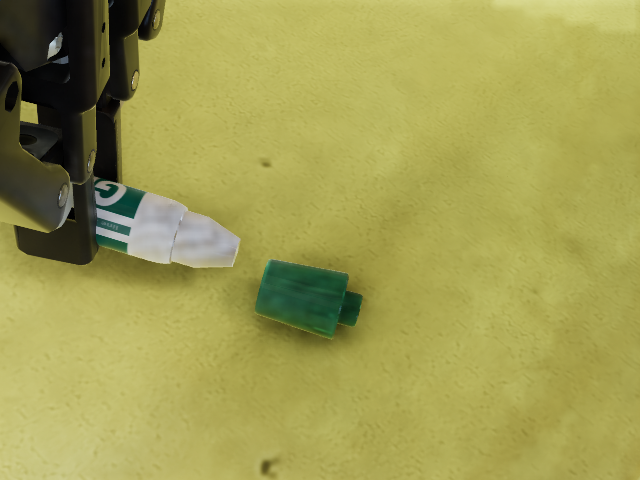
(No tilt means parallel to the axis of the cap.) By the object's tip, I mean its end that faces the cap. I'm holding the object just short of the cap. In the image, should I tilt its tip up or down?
Up

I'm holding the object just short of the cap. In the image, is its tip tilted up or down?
Down

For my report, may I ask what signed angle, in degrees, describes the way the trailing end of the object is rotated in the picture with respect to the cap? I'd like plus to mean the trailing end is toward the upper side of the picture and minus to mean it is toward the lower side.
+2°

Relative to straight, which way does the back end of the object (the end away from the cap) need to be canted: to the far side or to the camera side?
Far side

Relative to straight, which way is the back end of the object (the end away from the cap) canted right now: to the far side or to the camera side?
Camera side

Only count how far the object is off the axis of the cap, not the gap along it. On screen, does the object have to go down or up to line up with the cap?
Down
